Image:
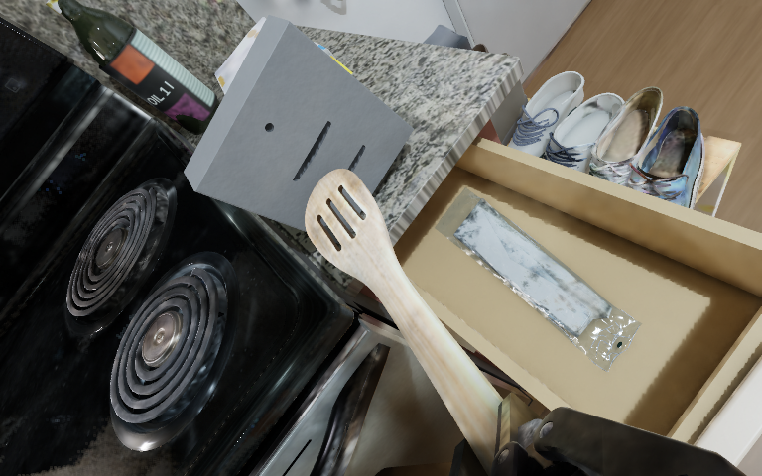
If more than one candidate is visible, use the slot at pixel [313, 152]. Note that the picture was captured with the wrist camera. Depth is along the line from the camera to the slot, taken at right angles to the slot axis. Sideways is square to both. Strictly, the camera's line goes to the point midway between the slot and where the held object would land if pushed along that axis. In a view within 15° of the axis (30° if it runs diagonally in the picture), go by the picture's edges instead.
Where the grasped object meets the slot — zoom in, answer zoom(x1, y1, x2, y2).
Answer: zoom(180, 40, 570, 430)
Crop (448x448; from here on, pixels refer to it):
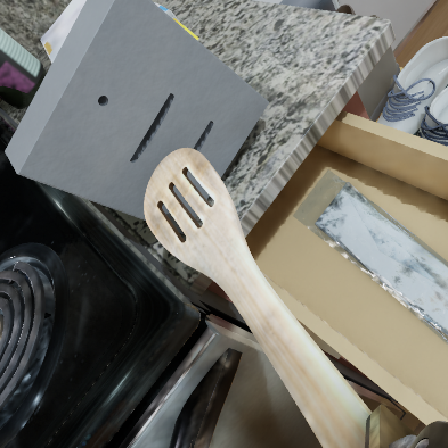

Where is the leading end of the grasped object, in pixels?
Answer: [159, 166]

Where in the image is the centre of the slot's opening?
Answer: [153, 129]

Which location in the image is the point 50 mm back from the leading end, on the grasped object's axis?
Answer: [187, 207]

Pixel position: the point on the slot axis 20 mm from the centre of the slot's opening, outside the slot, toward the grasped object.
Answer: [166, 139]

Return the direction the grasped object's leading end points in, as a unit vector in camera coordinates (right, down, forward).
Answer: [-0.45, -0.59, 0.67]

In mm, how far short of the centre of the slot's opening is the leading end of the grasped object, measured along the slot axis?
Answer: 33 mm

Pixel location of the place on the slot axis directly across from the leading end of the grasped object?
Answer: [175, 146]

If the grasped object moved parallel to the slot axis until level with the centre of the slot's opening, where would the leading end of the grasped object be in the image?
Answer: [138, 148]

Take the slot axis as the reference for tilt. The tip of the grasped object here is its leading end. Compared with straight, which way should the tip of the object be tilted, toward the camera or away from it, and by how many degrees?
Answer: Toward the camera, 2°

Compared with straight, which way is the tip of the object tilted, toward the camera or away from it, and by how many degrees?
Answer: Away from the camera, 2°
